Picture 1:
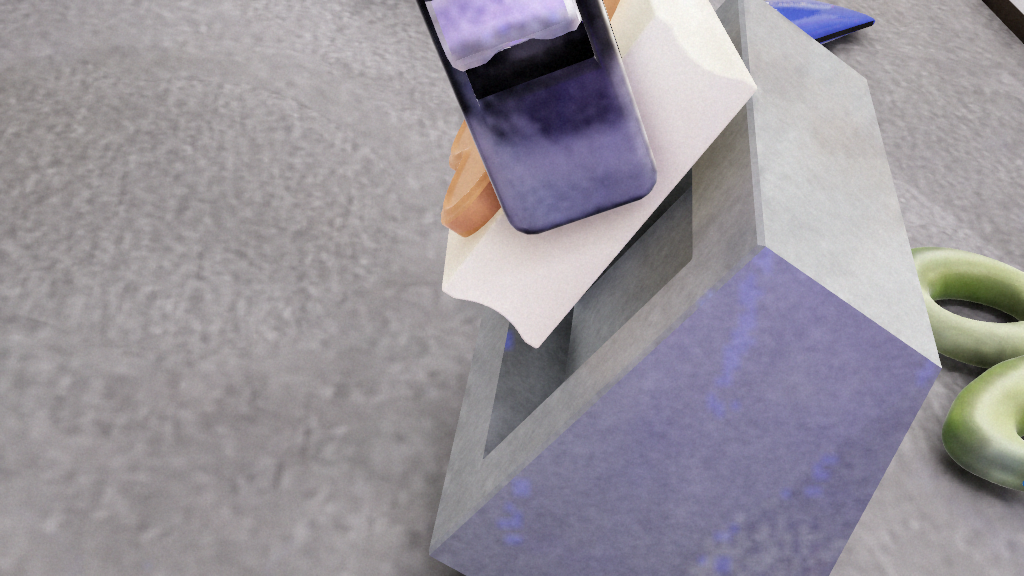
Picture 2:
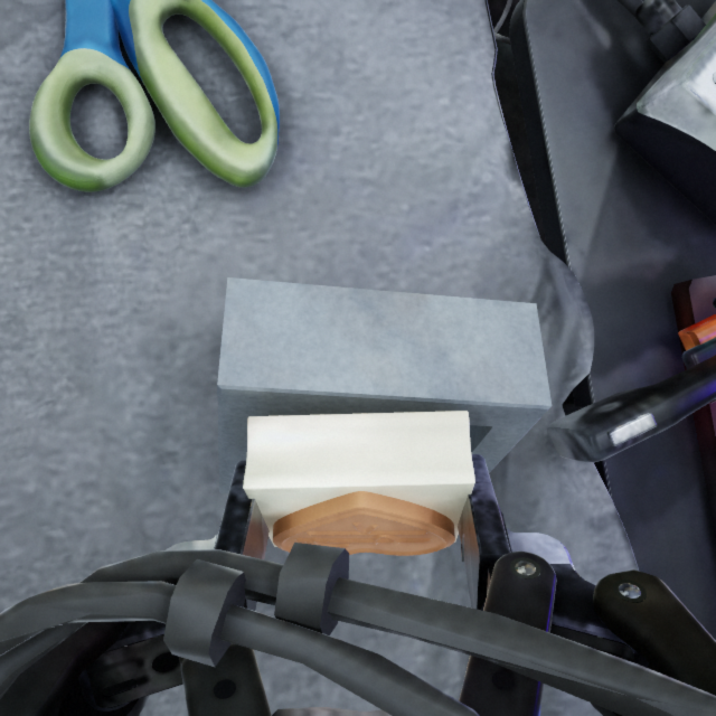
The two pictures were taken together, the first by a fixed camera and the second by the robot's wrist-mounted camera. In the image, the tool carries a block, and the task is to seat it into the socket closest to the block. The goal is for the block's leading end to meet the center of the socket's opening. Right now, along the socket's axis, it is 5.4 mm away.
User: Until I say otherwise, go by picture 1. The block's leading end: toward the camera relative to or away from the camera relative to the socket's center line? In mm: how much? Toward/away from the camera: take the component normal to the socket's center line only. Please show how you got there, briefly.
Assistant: Picture 1: leading end at (626, 159), socket at (590, 265)
Picture 2: leading end at (360, 453), socket at (376, 457)
Let g be the gap along the axis, d the offset away from picture 1's camera, and s the offset downward in picture 1
s ≈ -17.6 mm
In picture 1 it looks 4.4 mm out along the axis: 0.95 g + 0.31 d + 0.01 s = 4.4
In picture 2 it looks -4.1 mm across the axis (right is positive): -0.95 d + 0.31 s = -4.1
Solving: g = 5.3 mm, d = -1.4 mm
Final answer: Toward, 1.4 mm

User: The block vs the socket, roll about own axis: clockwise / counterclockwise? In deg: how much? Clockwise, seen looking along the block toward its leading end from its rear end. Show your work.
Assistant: Across its leading end, its midline runs from (534, 272) to (729, 34)
Matched to the socket, that would run from (536, 257) to (732, 46)
So it's rolled about 11° counterclockwise
Final answer: Counterclockwise, 11°

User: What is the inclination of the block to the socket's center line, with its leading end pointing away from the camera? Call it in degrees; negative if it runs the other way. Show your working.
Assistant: Leading end at (626, 159)
10 mm back along its center line: (577, 126)
If it were straight, that would be at (577, 126)
The difference has a component of 0.1 px toward the camera
At about 1.52 px/mm, that's 0.1 / 1.52 = 0.1 mm
Its rear end leans asin(0.1 / 10) = 1° that way, so its leading end points away from the camera
Final answer: +1

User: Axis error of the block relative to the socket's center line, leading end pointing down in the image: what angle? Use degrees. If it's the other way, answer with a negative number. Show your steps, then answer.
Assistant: Leading end at (626, 159)
10 mm back along its center line: (577, 126)
If it were straight, that would be at (577, 126)
The difference has a component of 0.0 px down in the image
At about 6.31 px/mm, that's 0.0 / 6.31 = 0.0 mm
Its rear end leans asin(0.0 / 10) = 0° that way
Final answer: 0
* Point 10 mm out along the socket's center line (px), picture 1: (542, 233)
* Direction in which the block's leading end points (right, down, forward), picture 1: [0.81, 0.51, 0.27]
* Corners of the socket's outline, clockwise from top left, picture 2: (293, 414), (493, 426), (441, 490), (279, 482)
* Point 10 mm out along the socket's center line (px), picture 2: (377, 490)
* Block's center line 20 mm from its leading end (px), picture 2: (362, 528)
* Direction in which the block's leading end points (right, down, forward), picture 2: [-0.01, -0.87, 0.48]
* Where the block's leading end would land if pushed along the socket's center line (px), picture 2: (360, 434)
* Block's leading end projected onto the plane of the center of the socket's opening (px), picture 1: (652, 177)
